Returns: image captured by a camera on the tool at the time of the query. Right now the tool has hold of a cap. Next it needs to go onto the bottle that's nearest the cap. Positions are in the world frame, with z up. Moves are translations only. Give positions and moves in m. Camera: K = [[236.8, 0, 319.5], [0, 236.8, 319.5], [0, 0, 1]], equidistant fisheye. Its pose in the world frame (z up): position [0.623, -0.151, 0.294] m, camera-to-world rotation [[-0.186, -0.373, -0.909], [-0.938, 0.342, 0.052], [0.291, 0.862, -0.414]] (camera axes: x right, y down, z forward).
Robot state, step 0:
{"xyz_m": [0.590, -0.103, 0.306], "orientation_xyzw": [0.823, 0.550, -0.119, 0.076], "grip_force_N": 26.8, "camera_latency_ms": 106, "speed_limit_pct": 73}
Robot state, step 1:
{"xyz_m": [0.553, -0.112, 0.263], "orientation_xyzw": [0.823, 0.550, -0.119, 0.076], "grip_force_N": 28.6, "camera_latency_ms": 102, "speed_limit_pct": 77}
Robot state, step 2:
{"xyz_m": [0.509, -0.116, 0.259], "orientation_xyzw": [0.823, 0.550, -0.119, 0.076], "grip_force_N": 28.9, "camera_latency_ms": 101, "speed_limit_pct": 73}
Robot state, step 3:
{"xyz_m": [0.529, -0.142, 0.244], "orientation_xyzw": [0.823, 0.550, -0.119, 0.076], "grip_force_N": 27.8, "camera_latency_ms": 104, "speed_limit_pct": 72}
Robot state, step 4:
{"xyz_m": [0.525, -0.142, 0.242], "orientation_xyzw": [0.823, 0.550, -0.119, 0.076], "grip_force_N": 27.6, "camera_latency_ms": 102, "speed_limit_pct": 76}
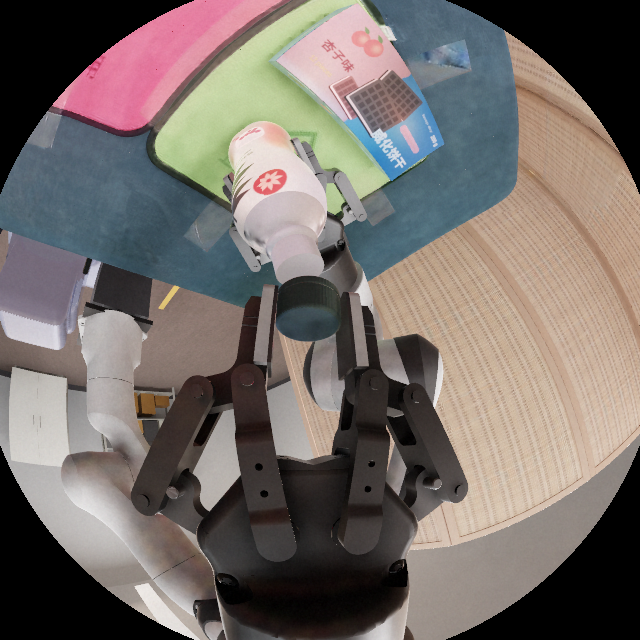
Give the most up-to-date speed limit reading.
76%
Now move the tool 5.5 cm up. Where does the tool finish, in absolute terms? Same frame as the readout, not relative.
[0.525, -0.142, 0.297]
